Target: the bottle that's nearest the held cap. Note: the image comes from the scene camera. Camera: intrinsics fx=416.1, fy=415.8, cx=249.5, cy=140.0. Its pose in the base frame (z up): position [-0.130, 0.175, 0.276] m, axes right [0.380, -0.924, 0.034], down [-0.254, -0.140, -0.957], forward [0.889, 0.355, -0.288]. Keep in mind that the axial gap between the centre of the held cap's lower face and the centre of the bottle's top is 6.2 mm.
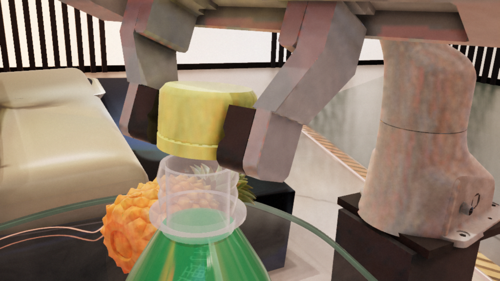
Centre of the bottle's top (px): [198, 162]
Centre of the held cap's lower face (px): [205, 146]
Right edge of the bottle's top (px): [237, 162]
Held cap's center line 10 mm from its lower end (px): [207, 115]
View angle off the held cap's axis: 75°
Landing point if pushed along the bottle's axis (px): [205, 164]
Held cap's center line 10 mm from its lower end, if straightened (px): [206, 116]
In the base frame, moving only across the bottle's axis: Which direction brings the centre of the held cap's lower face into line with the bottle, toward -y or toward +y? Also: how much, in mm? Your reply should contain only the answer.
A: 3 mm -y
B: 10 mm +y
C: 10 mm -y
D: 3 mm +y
D
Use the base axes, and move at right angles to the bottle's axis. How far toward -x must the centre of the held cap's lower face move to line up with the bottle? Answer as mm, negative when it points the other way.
-1
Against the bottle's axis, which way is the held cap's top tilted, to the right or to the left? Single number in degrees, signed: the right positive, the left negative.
3
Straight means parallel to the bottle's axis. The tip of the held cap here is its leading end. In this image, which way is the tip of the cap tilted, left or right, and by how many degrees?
Left, 3 degrees
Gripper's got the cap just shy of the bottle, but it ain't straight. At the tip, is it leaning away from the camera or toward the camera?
Toward
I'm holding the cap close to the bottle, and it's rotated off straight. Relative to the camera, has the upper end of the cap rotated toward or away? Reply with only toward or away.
away
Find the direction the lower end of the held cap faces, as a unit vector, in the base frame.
[-0.07, 0.02, -1.00]
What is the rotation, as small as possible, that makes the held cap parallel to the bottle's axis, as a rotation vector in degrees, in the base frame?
[-1, -4, 0]
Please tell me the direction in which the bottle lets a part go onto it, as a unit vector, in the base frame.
[0.00, 0.00, -1.00]
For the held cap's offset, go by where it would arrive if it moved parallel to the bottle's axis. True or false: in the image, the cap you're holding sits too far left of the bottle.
False
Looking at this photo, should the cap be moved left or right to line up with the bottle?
It should be moved left.
